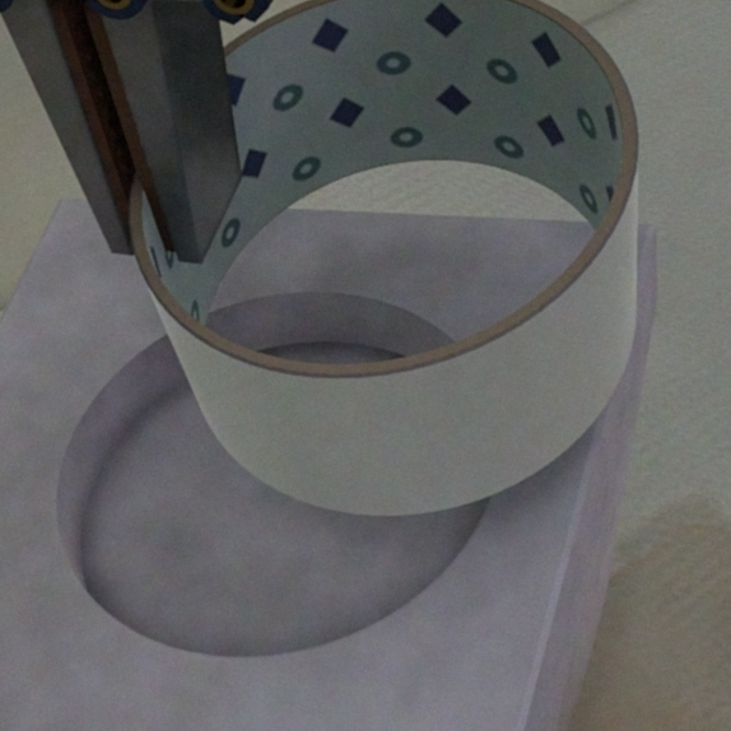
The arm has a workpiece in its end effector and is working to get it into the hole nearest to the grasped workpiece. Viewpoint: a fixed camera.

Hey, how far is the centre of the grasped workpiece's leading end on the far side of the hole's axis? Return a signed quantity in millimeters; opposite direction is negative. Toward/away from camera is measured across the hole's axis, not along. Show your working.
Leading end at (403,323), hole at (268,460)
Gap along the axis ≈ 15.7 mm
Pushed straight in, it lands at (415,377)
Its miss has a component of 39.4 px away from the camera
Scale that way ≈ 4.0 px/mm
Offset = 39.4 / 4.0 = 9.8 mm
Final answer: 9.8
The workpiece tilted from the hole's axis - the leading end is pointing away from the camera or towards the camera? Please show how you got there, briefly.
If it were straight, the workpiece would be seen about 43° from end-on
It's seen about 36° from end-on
Its back end leans 43 - 36 = 7° towards the camera, so its leading end points away from the camera
Final answer: Away
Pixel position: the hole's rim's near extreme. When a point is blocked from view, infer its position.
(312,648)
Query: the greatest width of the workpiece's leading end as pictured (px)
450 px
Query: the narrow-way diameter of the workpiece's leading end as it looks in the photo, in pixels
356 px
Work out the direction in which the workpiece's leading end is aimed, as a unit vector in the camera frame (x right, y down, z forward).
[0.30, 0.45, 0.84]
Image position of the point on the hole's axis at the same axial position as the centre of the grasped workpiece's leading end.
(250,410)
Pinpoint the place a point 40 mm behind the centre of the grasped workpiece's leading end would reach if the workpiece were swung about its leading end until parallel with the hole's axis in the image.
(369,160)
